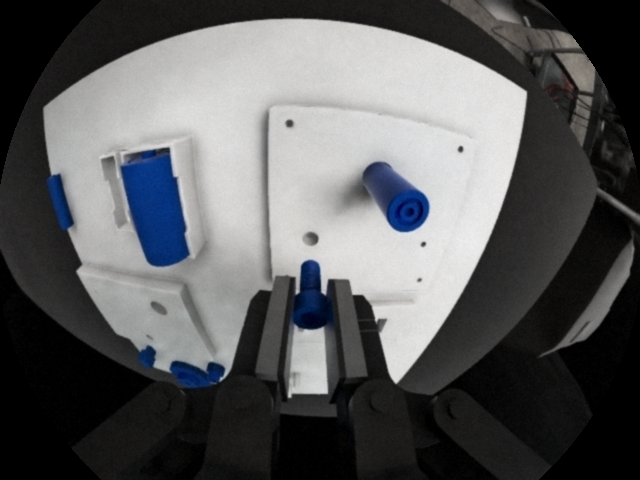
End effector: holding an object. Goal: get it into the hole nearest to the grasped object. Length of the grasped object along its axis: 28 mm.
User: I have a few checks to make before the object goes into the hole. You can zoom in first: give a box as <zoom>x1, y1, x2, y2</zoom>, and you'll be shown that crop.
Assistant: <zoom>240, 210, 410, 380</zoom>
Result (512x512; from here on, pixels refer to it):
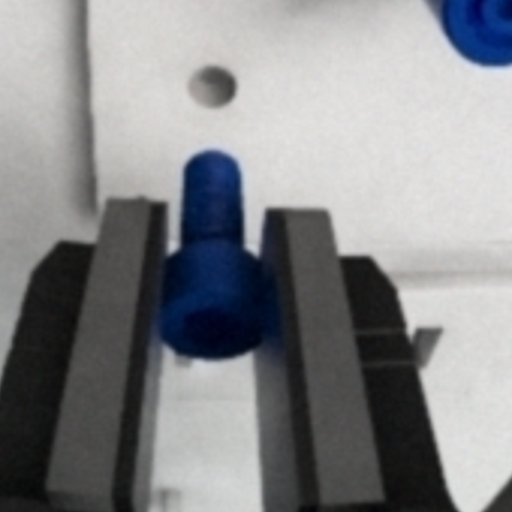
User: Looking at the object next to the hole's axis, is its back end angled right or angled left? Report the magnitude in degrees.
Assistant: 0°
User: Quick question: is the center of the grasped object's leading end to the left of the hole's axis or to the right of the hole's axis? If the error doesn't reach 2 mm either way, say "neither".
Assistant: neither
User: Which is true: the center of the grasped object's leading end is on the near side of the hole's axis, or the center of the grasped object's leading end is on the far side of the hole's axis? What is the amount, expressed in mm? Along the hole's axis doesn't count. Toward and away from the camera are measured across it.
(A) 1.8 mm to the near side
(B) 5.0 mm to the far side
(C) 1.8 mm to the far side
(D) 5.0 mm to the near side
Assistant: D
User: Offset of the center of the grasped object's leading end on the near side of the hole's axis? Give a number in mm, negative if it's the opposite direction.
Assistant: 5.0
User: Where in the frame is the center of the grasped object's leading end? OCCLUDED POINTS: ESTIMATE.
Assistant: (212, 173)
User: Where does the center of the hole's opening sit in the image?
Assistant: (212, 88)
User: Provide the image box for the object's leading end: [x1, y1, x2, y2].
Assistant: [183, 149, 241, 195]
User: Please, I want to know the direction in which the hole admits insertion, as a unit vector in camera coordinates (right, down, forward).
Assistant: [-0.03, -0.52, 0.85]
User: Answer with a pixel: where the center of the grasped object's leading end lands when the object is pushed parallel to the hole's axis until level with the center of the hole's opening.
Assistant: (213, 64)
